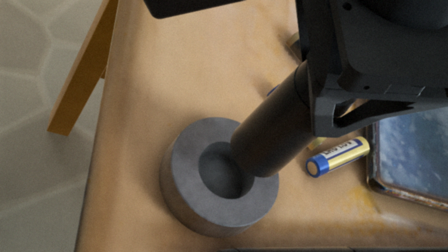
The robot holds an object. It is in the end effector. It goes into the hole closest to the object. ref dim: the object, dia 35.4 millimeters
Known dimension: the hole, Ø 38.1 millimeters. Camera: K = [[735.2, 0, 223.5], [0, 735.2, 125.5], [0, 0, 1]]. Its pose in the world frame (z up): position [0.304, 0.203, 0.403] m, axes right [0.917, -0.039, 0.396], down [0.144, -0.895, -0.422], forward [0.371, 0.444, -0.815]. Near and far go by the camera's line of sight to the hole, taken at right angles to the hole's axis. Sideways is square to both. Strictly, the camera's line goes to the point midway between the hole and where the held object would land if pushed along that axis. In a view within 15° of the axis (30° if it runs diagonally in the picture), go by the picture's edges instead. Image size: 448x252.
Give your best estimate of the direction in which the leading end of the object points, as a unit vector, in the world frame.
[-0.01, -0.02, -1.00]
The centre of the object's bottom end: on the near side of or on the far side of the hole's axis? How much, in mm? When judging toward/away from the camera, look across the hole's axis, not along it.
far side, 5.1 mm
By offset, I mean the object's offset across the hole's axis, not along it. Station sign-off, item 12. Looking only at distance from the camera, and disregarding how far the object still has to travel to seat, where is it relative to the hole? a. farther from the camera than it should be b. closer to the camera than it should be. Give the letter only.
a
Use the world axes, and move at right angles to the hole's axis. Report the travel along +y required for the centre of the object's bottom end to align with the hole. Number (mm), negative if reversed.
-1.0
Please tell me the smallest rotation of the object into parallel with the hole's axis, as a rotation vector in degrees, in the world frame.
[1, 0, 0]
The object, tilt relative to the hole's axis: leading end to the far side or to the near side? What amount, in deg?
near side, 1 deg
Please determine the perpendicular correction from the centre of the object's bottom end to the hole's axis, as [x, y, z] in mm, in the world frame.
[-6.3, -1.0, 0.0]
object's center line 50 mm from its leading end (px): (298, 111)
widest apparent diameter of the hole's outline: 62 px
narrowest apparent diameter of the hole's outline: 51 px
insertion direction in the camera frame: [-0.40, 0.42, 0.82]
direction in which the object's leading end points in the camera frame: [-0.40, 0.44, 0.80]
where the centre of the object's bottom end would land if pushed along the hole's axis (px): (236, 169)
